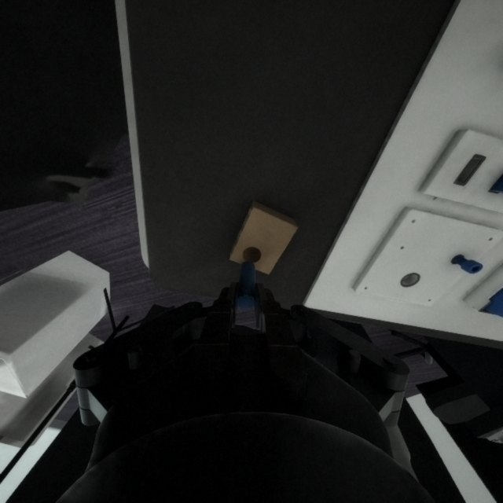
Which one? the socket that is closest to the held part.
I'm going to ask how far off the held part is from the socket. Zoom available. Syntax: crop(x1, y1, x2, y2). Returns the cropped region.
crop(200, 210, 300, 310)
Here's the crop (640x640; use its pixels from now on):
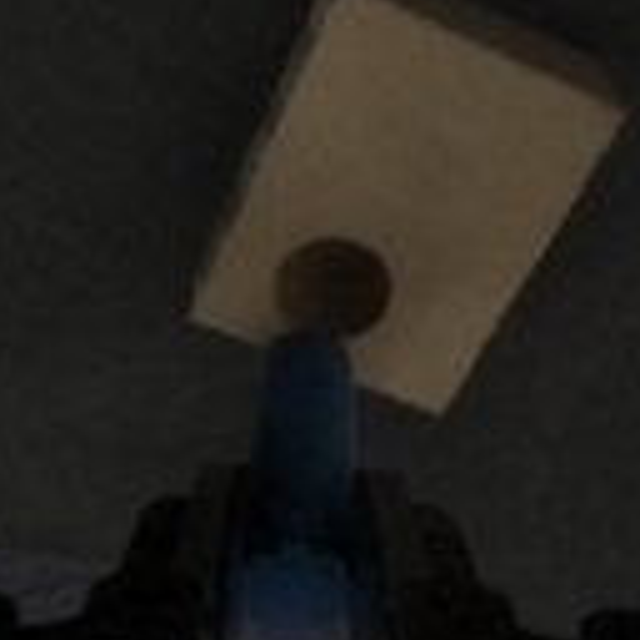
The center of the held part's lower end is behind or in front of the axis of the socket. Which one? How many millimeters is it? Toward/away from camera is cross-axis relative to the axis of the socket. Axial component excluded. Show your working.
Leading end at (306, 366), socket at (332, 290)
Gap along the axis ≈ 4.9 mm
Pushed straight in, it lands at (307, 350)
Its miss has a component of 61.1 px away from the viewer
Scale that way ≈ 4.98 px/mm
Offset = 61.1 / 4.98 = 12.3 mm
Answer: behind, 12.3 mm
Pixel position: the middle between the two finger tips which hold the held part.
(297, 552)
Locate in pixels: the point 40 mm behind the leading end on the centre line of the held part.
(297, 538)
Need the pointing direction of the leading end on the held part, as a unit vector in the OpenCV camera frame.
[0.01, -0.52, 0.86]
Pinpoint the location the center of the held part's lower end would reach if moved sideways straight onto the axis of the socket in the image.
(331, 305)
